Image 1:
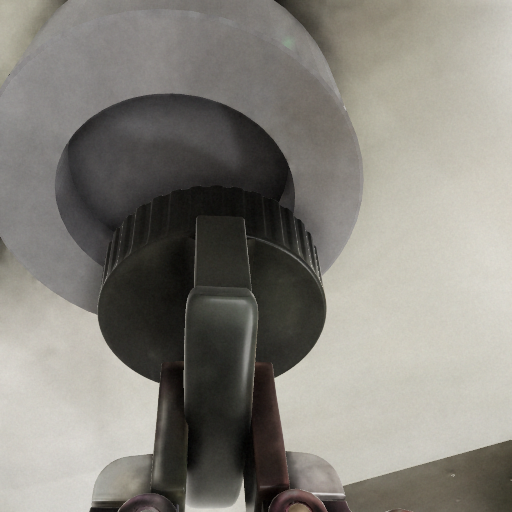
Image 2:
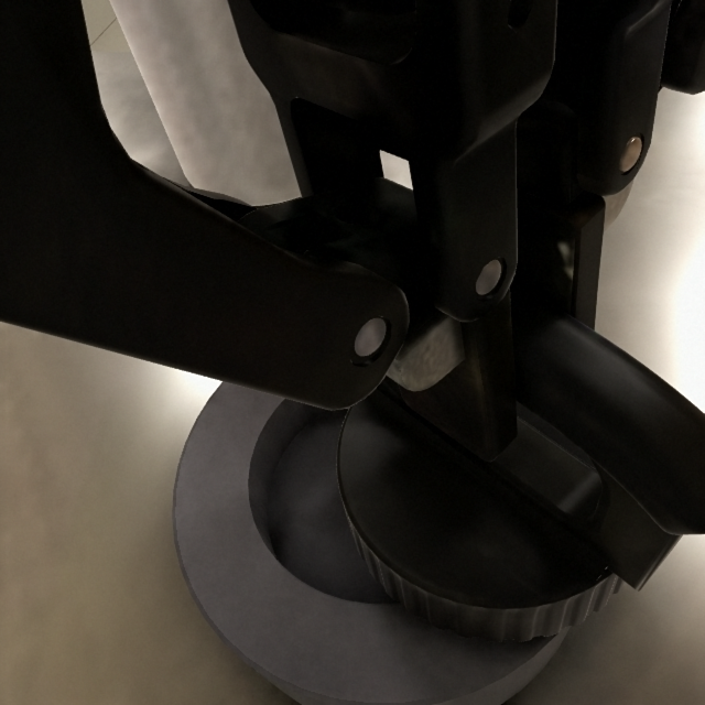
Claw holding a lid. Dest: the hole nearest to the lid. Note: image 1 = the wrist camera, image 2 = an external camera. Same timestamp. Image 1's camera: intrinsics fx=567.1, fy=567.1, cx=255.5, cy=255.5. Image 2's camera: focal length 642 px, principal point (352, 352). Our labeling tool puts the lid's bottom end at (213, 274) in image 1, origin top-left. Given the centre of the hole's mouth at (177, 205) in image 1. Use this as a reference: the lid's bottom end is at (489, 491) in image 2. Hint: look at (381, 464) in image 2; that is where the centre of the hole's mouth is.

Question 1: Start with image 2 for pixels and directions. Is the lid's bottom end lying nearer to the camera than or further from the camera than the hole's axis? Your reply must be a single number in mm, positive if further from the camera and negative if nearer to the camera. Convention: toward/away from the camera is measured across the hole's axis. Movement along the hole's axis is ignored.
-10.7
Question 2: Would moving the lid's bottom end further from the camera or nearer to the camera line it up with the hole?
Further
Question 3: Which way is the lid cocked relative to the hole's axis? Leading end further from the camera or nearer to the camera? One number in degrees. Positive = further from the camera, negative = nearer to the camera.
-1
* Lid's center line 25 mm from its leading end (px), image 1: (214, 330)
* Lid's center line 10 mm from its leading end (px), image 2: (490, 472)
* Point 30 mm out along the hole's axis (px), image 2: (366, 402)
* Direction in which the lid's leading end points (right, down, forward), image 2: [0.15, 0.61, 0.78]
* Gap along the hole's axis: 1.9 mm
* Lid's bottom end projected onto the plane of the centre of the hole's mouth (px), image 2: (489, 495)
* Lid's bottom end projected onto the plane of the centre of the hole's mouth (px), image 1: (213, 270)
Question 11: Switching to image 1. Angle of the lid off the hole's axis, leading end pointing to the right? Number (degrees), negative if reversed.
-1
